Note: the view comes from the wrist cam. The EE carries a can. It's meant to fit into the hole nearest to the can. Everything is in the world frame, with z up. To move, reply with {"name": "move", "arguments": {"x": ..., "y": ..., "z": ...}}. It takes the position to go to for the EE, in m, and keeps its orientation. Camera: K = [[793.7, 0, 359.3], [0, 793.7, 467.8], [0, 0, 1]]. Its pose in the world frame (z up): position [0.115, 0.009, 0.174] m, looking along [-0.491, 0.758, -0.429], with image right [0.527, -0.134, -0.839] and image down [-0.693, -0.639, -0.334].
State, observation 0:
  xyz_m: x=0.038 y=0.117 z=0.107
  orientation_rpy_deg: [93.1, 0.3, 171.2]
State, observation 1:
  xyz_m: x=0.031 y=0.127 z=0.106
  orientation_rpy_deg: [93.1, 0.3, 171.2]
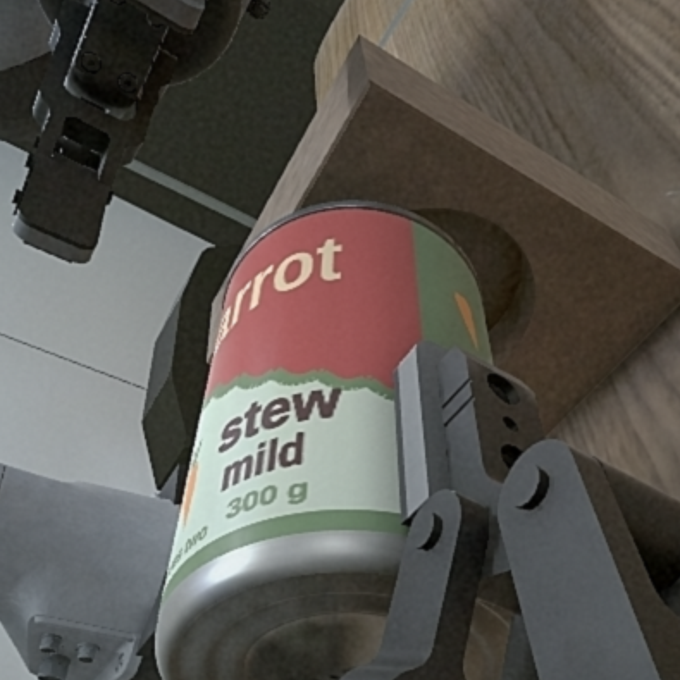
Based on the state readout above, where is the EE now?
x=0.031 y=0.127 z=0.106

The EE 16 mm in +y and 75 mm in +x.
{"name": "move", "arguments": {"x": 0.106, "y": 0.143, "z": 0.106}}

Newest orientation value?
[93.1, 0.3, 171.2]

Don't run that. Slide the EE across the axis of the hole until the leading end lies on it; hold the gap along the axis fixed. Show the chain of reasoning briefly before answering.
Now at x=0.031 y=0.127 z=0.106
Move by x=-0.004 y=0.000 z=-0.031
x: 0.031 - 0.004 = 0.027
y: 0.127 + 0.000 = 0.127
z: 0.106 - 0.031 = 0.075
Answer: {"name": "move", "arguments": {"x": 0.027, "y": 0.127, "z": 0.075}}
